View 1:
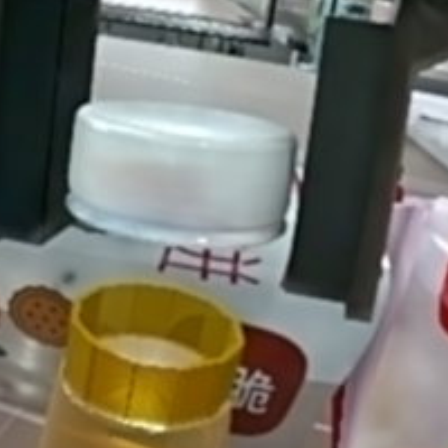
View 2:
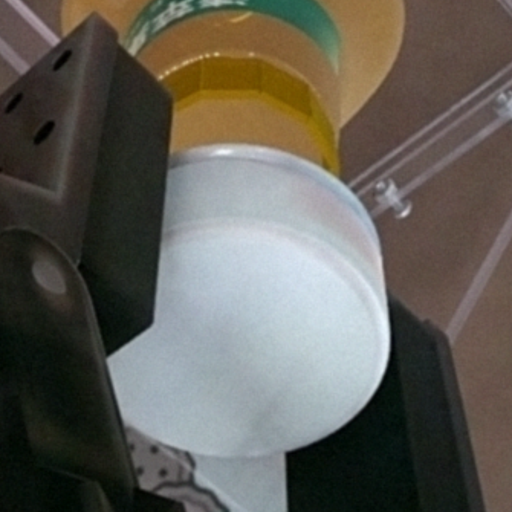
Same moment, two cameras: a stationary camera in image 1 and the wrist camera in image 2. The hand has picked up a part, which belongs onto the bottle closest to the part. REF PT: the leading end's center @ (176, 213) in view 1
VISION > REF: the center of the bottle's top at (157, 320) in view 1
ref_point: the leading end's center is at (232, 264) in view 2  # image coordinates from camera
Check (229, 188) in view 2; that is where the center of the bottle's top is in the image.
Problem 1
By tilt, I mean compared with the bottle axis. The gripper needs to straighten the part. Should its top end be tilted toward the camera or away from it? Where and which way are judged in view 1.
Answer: toward
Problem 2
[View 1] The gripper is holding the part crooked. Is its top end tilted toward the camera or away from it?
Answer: away
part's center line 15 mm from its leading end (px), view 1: (187, 129)
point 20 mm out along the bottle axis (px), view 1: (176, 222)
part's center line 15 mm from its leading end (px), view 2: (231, 340)
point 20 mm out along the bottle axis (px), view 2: (228, 259)
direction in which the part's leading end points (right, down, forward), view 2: [0.09, -0.51, 0.85]
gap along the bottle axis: 21.8 mm
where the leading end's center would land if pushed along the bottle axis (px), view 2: (232, 186)
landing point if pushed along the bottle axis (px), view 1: (156, 321)
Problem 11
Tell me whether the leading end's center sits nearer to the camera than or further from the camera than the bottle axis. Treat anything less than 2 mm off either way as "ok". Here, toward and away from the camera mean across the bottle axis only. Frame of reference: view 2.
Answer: ok
